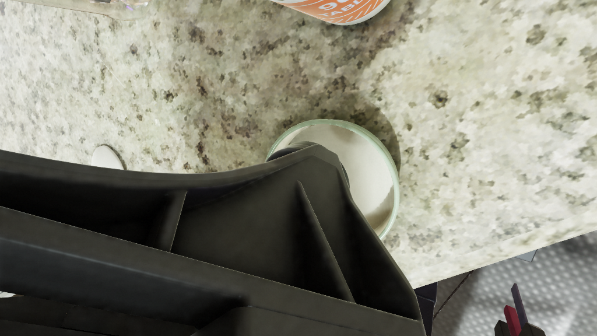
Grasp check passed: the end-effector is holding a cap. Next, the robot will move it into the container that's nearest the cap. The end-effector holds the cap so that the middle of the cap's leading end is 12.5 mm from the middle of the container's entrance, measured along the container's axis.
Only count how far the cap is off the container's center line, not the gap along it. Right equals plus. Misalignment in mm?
-2.6 mm

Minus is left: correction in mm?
2.6 mm

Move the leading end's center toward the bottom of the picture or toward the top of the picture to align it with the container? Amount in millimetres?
9.1 mm down

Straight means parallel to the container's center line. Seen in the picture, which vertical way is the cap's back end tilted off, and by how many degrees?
Down, 6°

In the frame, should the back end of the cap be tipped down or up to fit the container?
up

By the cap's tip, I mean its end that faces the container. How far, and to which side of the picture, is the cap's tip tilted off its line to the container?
7° to the right

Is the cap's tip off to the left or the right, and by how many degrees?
The right, 7°

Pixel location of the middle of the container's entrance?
(324, 191)

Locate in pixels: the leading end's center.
(310, 181)

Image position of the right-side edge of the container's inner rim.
(394, 202)

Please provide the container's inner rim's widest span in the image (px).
137

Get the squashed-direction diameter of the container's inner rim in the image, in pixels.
120

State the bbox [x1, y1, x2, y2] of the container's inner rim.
[265, 124, 393, 253]

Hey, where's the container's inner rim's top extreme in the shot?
(326, 123)

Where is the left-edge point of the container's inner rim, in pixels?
(265, 182)

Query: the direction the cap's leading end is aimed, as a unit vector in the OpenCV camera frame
[0.51, -0.34, 0.79]

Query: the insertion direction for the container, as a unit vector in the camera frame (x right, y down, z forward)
[0.41, -0.26, 0.87]

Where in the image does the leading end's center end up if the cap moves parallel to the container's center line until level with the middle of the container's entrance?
(320, 174)
